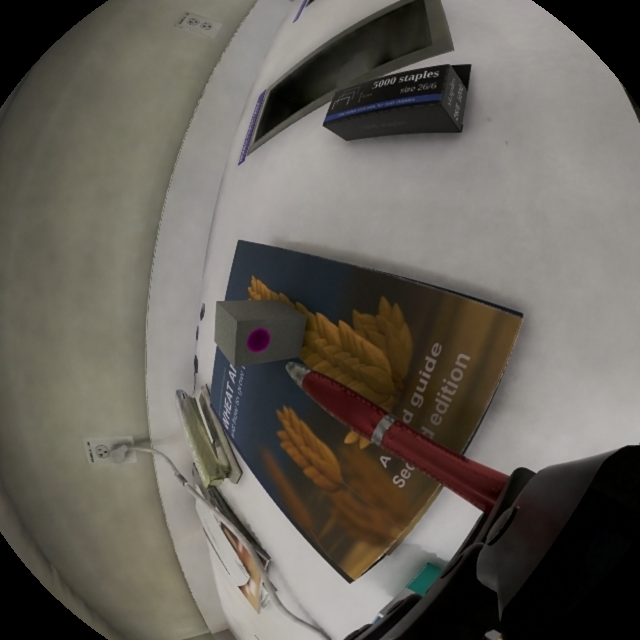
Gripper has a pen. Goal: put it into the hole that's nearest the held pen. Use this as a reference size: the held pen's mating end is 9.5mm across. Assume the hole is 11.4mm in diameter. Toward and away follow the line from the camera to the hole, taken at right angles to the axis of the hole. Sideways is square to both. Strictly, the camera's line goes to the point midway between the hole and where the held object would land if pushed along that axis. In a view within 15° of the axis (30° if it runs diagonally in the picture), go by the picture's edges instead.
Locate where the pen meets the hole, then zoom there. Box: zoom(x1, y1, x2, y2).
zoom(220, 300, 350, 430)
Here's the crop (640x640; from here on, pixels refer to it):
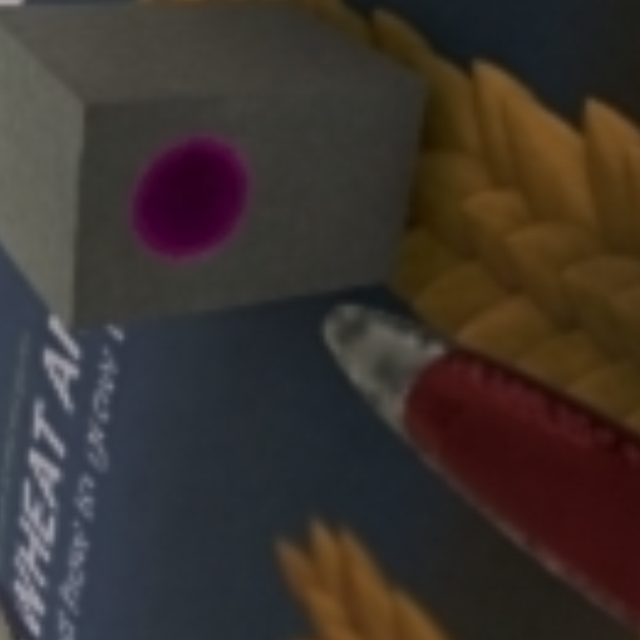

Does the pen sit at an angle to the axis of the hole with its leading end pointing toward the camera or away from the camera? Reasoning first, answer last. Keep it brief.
If it were straight, the pen would be seen about 45° from end-on
It's seen about 47° from end-on
Its tail end leans 47 - 45 = 2° away from the camera, so its leading end points toward the camera
So: Toward

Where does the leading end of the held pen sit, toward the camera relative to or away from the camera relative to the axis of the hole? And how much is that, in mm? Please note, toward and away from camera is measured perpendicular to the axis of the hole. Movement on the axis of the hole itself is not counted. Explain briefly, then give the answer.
Leading end at (338, 322), hole at (191, 199)
Gap along the axis ≈ 25.1 mm
Pushed straight in, it lands at (215, 214)
Its miss has a component of 27.6 px away from the camera
Scale that way ≈ 7.47 px/mm
Offset = 27.6 / 7.47 = 3.7 mm
So: Away, 3.7 mm

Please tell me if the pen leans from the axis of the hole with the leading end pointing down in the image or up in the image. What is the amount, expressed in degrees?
Down, 4 degrees

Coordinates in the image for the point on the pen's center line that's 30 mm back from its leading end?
(566, 480)

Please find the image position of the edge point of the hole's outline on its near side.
(158, 169)

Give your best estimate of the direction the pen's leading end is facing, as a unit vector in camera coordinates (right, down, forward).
[-0.67, -0.31, 0.67]

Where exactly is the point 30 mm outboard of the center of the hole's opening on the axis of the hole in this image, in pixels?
(341, 333)
